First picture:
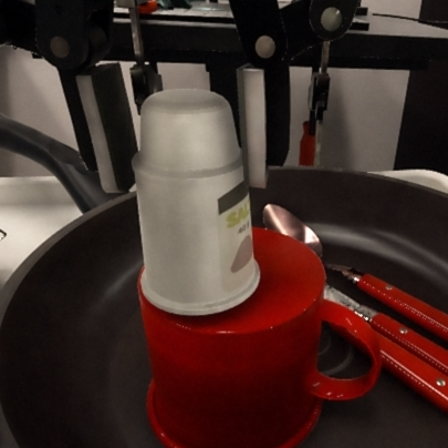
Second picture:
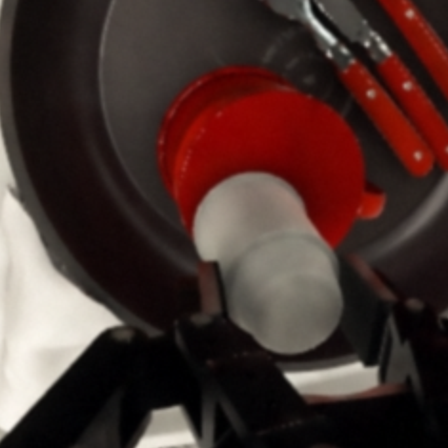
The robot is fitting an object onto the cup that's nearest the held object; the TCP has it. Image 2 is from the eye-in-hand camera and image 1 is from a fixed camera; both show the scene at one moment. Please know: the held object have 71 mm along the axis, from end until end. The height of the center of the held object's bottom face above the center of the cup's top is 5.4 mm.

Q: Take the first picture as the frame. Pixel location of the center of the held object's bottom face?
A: (202, 277)
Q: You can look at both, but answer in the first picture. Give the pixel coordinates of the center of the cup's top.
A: (234, 269)
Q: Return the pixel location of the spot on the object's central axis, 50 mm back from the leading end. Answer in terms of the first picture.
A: (191, 159)
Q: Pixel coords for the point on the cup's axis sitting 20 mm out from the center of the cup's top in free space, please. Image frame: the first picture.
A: (233, 230)
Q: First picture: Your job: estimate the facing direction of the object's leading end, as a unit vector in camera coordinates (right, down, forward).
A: [-0.04, 0.85, 0.53]
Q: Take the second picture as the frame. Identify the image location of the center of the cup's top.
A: (276, 189)
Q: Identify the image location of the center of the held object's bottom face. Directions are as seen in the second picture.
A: (250, 227)
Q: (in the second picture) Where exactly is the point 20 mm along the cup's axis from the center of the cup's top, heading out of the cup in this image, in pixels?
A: (289, 204)
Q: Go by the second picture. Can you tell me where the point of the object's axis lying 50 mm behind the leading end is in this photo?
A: (281, 284)
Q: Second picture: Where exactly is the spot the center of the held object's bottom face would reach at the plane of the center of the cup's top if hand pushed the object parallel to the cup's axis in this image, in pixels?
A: (247, 222)
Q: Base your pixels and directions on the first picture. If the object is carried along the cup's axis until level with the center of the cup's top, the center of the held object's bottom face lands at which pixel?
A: (202, 288)
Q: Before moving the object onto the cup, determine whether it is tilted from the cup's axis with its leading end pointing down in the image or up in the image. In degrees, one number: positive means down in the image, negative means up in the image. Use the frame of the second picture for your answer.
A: -0.5
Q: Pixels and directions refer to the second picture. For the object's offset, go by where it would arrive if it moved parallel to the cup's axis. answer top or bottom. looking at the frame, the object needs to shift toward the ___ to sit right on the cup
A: top
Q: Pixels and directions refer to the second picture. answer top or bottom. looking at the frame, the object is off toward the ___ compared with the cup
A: bottom
